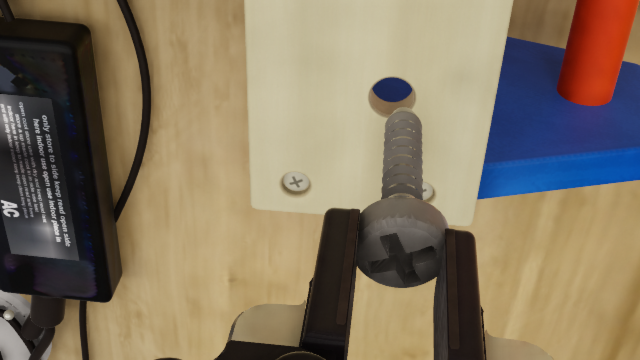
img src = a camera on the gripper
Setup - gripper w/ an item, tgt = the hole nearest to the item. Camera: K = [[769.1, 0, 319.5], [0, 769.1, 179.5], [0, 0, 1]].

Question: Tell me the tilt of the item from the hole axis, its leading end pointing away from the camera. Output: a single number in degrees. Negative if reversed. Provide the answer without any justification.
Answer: -4
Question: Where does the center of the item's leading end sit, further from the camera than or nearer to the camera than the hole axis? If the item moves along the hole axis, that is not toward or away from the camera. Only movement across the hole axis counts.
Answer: nearer
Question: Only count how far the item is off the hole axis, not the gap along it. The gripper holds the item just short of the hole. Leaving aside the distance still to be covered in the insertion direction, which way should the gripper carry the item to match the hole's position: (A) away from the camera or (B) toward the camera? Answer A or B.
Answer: A
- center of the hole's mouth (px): (392, 97)
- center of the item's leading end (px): (403, 116)
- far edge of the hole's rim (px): (391, 117)
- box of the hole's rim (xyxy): [369, 78, 414, 117]
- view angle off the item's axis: 35°
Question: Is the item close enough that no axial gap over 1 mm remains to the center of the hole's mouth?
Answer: no
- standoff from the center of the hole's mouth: 21 mm
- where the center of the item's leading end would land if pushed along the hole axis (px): (404, 77)
